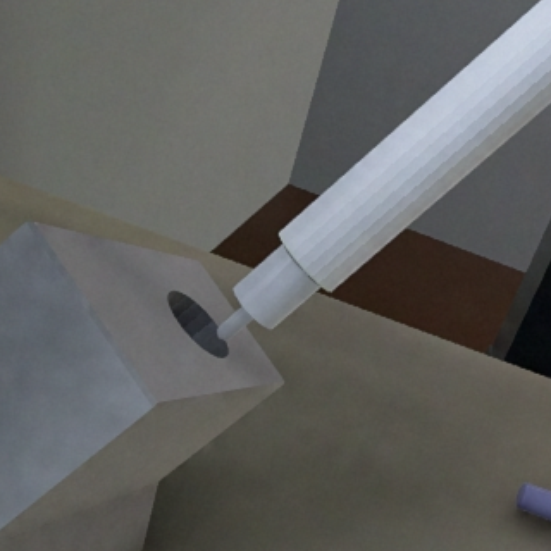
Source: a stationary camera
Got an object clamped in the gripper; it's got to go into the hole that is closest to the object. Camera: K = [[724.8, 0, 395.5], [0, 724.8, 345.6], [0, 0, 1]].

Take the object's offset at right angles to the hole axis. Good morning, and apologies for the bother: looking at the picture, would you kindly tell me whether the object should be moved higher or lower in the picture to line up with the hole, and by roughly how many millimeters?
Higher, by 3.6 mm
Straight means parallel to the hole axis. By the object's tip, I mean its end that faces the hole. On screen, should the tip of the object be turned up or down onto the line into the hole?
up
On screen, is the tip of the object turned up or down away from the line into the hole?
down
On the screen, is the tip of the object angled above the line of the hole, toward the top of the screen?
No
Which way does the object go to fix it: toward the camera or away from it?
Away from the camera, 2.1 mm.
